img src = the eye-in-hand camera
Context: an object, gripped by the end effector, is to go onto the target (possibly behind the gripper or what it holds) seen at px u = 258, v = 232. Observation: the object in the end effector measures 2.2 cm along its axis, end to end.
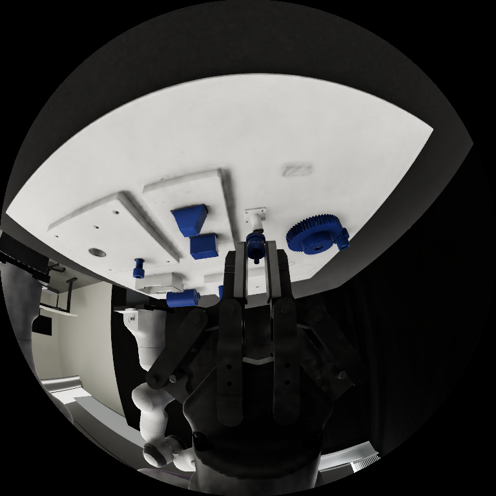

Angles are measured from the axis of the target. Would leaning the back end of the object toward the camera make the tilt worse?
Yes

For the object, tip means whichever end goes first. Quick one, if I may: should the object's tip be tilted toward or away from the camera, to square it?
Toward

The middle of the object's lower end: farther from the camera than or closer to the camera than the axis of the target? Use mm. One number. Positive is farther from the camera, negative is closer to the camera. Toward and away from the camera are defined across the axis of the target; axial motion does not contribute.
0

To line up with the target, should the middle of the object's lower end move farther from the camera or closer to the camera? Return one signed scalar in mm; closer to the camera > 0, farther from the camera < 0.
0

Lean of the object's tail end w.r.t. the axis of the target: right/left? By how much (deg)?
Left, 6 deg
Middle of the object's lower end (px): [255, 238]
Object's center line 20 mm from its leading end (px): [256, 260]
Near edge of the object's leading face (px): [254, 231]
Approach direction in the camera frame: [-0.15, -0.89, 0.43]
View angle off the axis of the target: 60 deg
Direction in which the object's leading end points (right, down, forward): [-0.01, -0.78, 0.62]
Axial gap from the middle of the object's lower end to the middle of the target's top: 4 mm
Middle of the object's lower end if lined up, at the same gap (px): [259, 237]
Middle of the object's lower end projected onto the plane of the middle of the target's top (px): [254, 233]
